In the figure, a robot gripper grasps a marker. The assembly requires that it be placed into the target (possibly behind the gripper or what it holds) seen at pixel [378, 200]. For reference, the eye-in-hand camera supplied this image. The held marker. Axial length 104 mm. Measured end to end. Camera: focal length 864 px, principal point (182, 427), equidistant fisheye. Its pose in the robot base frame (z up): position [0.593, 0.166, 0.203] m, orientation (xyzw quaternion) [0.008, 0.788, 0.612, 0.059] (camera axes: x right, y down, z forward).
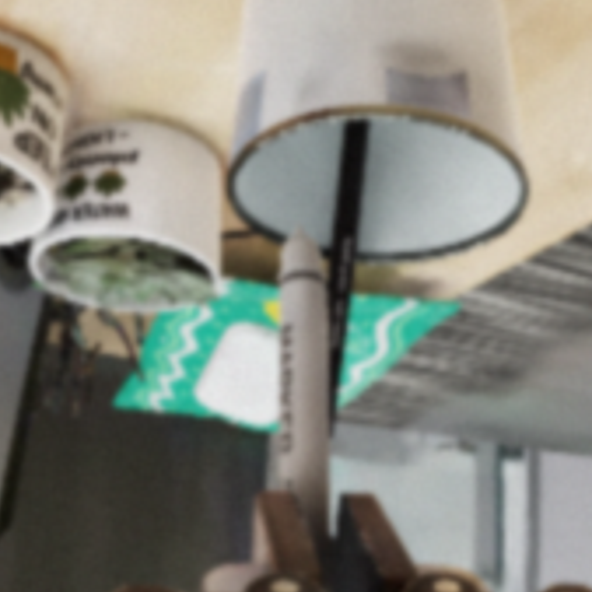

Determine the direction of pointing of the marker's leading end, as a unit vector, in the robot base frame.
[0.06, 0.15, -0.99]
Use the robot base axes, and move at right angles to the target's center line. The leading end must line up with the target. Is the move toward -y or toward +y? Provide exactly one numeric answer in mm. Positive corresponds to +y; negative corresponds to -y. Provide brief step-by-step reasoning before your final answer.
Move to the right ≈ 18.8 mm, along [-1.00, -0.07, 0.00]
Move further from the camera ≈ 4.0 mm, along [-0.07, 1.00, 0.00]
y: 18.8 × -0.07 + 4.0 × 1.0 = 2.7 mm
Answer: 2.7
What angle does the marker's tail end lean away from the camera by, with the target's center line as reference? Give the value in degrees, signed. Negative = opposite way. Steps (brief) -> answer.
If it were straight, the marker would be seen about 62° from end-on
It's seen about 53° from end-on
Its tail end leans 62 - 53 = 9° nearer to the camera, so its leading end points further from the camera
Answer: -9
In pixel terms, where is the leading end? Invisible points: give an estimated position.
(299, 224)
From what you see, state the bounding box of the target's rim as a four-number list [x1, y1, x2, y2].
[236, 118, 520, 263]
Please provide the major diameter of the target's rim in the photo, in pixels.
285
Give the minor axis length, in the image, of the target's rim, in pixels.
144
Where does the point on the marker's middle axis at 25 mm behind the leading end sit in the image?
(303, 315)
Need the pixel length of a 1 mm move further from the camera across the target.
2.0
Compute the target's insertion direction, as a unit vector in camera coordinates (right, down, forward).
[0.08, -0.97, 0.24]
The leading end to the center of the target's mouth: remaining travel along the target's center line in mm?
9.2 mm
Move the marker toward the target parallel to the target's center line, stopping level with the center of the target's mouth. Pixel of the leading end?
(300, 190)
